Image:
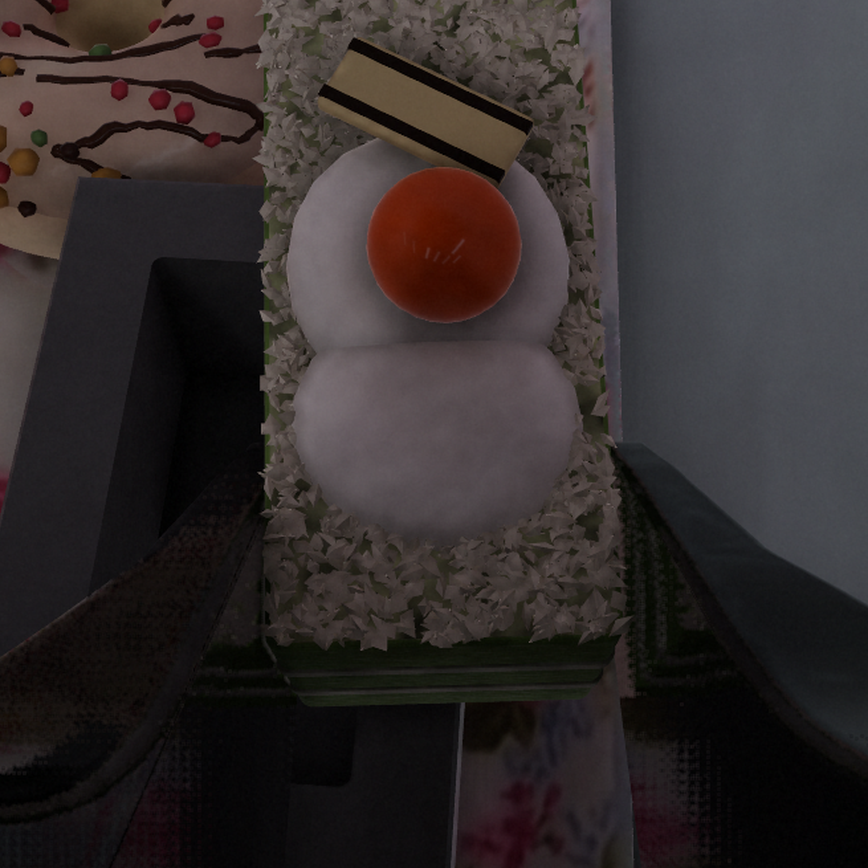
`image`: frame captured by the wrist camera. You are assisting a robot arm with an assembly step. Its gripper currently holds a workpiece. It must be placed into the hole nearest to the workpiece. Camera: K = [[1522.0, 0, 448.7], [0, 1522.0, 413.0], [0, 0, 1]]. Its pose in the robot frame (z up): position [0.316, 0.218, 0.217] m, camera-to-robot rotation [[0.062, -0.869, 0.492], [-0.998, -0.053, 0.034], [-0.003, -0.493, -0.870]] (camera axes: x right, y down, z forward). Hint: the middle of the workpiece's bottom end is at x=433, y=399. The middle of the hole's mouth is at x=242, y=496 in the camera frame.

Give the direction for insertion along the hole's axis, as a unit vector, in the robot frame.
[0.00, 0.00, -1.00]
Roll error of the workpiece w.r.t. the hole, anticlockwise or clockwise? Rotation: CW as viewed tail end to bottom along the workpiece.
anticlockwise
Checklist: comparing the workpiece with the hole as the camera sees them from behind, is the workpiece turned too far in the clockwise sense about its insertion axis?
No
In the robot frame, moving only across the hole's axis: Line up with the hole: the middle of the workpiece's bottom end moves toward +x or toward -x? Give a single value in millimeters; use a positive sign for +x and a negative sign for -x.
-2
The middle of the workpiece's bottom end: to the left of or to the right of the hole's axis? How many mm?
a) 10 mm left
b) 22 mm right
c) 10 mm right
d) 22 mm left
b
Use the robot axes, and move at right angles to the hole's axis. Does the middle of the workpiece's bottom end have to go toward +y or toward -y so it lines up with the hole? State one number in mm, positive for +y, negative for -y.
22
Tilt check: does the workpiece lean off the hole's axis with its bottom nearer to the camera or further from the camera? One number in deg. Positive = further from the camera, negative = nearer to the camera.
11
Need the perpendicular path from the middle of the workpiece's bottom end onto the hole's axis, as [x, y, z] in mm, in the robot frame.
[-2.0, 22.3, 0.0]
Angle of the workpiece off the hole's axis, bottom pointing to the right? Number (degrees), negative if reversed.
1
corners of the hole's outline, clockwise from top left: x=153, y=256, x=399, y=269, x=350, y=787, x=54, y=768
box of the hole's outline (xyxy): [54, 256, 399, 787]
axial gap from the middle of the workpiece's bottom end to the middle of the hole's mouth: 21 mm
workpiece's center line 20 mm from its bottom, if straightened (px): x=431, y=290
